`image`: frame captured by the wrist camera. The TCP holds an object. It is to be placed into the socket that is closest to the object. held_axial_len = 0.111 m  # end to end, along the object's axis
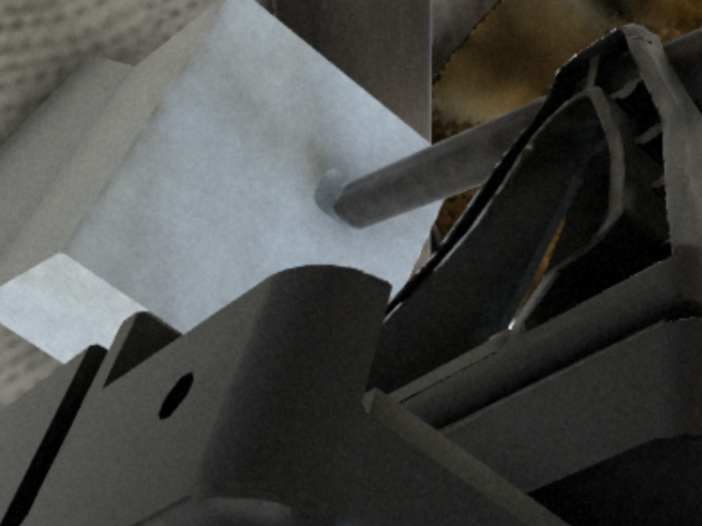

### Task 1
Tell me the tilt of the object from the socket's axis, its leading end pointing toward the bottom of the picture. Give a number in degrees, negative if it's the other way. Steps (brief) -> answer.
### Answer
Leading end at [351, 207]
50 mm back along its center line: [547, 127]
If it were straight, that would be at [544, 124]
The difference has a component of 4.2 px toward the bottom of the picture
At about 7.24 px/mm, that's 4.2 / 7.24 = 0.6 mm
Its tail end leans asin(0.6 / 50) = 1° that way, so its leading end points toward the top of the picture
So: -1

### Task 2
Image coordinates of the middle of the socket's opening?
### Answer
[338, 196]

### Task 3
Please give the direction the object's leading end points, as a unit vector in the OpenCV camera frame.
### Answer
[-0.60, 0.28, 0.75]

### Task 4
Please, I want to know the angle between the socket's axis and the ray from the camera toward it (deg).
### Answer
35

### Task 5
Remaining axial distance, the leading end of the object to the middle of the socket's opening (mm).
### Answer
2.7 mm

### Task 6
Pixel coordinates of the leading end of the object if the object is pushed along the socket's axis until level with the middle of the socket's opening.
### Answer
[342, 210]

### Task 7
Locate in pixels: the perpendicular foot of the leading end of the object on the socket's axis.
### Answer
[346, 192]
